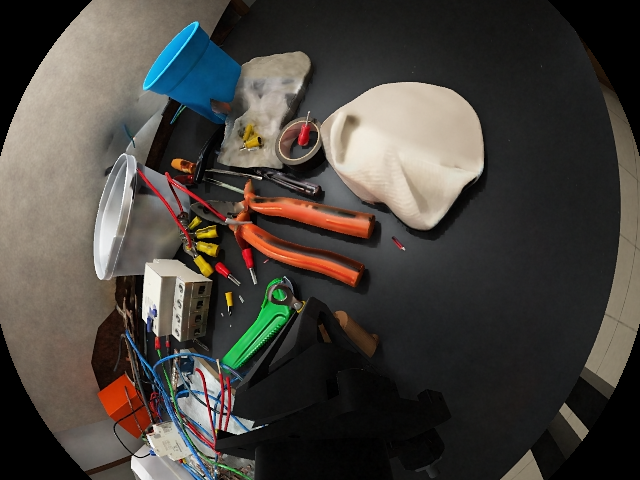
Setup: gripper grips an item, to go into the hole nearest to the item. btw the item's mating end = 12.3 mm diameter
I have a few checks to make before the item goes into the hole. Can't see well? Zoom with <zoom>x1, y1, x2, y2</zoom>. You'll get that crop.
<zoom>260, 250, 370, 360</zoom>
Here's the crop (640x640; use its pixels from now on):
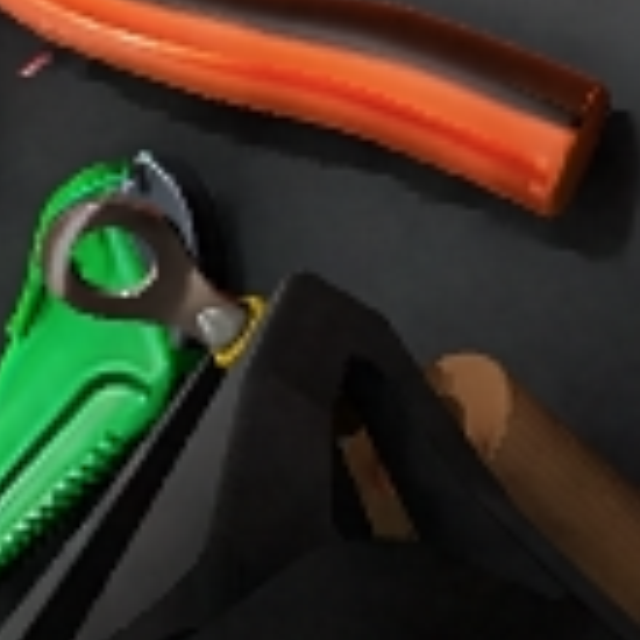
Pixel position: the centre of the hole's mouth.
[416, 444]
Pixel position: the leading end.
[357, 396]
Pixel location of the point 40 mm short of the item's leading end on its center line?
[85, 243]
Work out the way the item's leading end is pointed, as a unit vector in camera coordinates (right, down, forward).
[0.76, 0.56, 0.32]
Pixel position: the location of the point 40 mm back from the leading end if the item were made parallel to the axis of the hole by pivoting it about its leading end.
[122, 190]
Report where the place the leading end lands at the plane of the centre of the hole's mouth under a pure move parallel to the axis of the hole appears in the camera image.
[407, 437]
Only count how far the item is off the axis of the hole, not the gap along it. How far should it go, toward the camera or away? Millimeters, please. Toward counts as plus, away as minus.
+2.8 mm
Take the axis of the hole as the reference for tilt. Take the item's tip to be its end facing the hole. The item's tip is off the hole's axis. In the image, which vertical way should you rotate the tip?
Down
